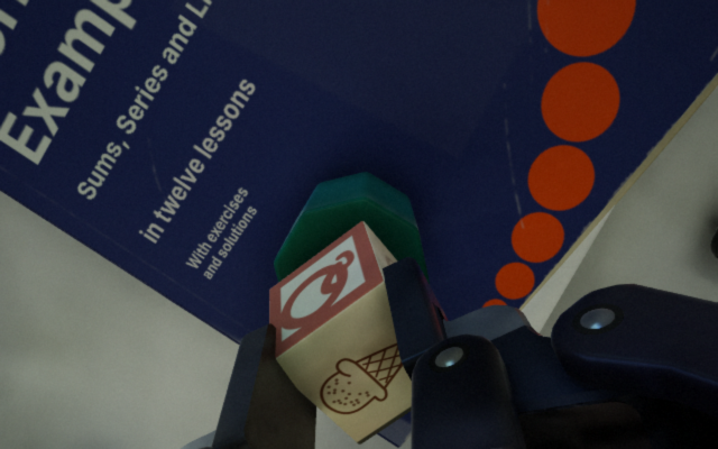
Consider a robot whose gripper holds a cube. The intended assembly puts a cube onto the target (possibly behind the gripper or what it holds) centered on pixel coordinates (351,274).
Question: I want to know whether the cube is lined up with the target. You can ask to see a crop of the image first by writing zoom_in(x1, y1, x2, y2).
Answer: zoom_in(210, 89, 570, 449)
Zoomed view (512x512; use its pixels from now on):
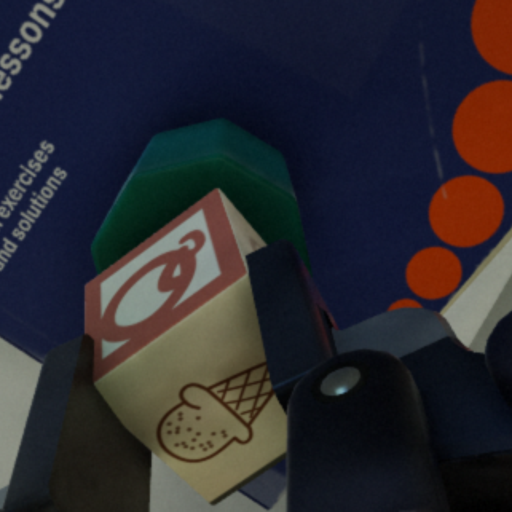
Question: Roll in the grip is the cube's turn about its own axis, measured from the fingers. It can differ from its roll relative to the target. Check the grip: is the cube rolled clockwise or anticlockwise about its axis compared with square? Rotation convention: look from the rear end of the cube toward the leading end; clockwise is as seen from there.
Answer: Anticlockwise
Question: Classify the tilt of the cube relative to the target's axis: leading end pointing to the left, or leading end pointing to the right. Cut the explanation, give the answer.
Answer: Left
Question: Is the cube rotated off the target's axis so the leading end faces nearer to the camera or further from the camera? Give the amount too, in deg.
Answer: Nearer, 10°
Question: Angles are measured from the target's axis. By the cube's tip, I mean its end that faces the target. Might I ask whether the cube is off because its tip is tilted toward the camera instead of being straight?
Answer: Yes
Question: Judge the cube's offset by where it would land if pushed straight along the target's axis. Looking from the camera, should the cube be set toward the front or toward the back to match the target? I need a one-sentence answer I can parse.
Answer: It should be set toward the front.
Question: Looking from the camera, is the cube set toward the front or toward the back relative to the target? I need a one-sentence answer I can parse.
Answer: It is set toward the back.
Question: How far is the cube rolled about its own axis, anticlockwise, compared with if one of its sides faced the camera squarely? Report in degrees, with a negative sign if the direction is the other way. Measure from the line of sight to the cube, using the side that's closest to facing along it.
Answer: 25
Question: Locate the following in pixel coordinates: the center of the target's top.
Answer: [201, 264]
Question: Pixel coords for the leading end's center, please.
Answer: [204, 294]
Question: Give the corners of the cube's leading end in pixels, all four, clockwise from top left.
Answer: [83, 284], [217, 185], [317, 304], [192, 391]
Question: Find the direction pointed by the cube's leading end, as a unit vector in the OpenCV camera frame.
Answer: [-0.14, -0.42, 0.90]
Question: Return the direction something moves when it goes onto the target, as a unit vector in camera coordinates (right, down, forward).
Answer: [0.02, -0.25, 0.97]
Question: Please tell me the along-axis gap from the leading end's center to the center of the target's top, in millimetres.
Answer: 4 mm
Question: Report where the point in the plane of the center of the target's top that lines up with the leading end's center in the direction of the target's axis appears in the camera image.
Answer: [204, 286]
